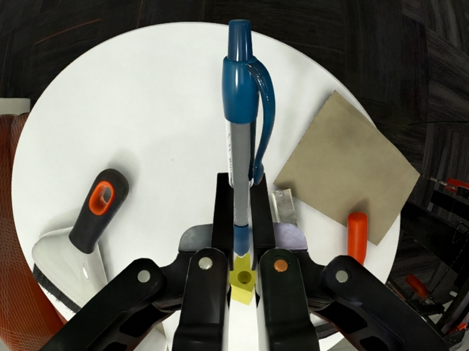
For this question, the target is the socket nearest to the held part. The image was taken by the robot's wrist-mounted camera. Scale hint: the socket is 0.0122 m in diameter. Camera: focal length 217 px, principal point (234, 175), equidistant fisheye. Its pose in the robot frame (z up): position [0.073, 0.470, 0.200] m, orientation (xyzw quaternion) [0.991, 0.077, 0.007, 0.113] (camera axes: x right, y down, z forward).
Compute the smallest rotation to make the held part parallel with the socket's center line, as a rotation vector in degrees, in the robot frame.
[-7, -1, 0]
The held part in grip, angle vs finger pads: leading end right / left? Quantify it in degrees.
0°
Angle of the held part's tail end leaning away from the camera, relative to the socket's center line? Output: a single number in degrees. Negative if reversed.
-7
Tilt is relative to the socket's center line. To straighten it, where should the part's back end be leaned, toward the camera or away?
It should be leaned away from the camera.
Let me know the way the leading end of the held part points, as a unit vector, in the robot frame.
[0.14, -0.80, -0.58]
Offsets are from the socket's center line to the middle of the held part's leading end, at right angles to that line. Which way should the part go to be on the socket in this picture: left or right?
right
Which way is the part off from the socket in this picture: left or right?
left
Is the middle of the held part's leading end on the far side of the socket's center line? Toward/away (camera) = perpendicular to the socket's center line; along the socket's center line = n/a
Yes
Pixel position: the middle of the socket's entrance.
(244, 277)
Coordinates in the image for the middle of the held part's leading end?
(241, 255)
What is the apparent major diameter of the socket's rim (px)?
14 px
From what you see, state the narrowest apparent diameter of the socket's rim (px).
13 px
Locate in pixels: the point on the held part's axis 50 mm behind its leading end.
(241, 221)
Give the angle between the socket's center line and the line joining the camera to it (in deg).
22°
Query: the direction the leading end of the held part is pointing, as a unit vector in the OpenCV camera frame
[0.02, 0.66, 0.75]
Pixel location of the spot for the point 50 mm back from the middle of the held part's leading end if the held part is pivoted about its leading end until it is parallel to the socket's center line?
(241, 212)
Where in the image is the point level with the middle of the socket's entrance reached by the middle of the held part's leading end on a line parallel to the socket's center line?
(240, 273)
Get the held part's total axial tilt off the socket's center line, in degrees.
7°
